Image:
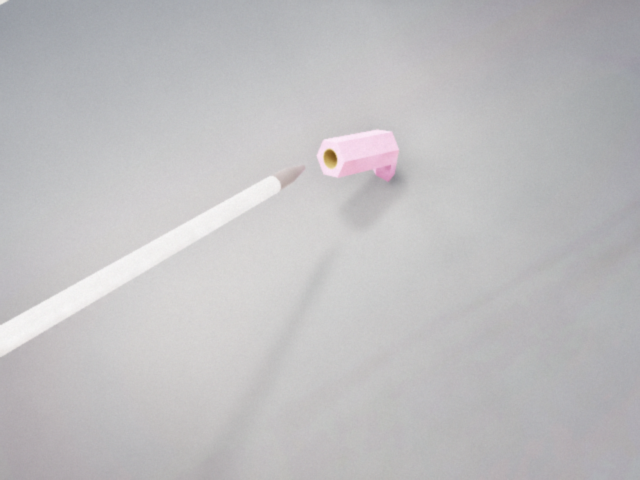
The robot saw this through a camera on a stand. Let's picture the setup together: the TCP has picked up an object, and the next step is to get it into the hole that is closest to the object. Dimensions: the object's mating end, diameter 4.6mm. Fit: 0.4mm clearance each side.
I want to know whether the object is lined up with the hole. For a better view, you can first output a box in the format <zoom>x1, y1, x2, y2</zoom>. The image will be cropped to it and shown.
<zoom>190, 50, 370, 230</zoom>
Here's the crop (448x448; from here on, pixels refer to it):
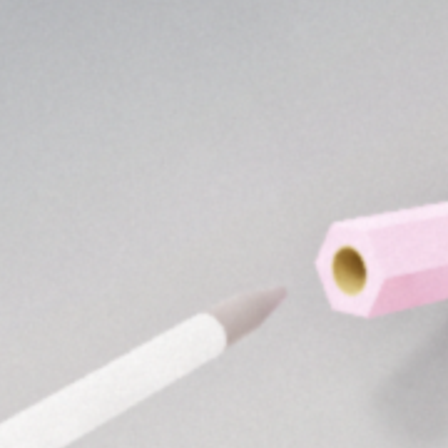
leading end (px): (284, 290)
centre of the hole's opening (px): (349, 270)
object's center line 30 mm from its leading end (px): (101, 395)
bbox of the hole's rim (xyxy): [332, 247, 365, 294]
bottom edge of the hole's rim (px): (354, 294)
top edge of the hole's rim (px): (344, 247)
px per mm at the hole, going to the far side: 5.9
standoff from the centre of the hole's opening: 11.5 mm
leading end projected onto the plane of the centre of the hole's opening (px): (359, 274)
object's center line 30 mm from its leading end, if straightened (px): (51, 341)
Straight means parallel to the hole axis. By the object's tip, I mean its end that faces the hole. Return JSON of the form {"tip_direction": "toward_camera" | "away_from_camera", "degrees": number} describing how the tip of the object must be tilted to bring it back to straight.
{"tip_direction": "toward_camera", "degrees": 9}
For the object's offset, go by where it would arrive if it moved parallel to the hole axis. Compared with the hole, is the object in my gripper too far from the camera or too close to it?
It's too close to the camera.
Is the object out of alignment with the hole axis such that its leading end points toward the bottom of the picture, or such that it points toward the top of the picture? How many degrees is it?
up, 11°
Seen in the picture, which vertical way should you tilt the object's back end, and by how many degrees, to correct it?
Up, 11°
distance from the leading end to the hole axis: 1.8 mm
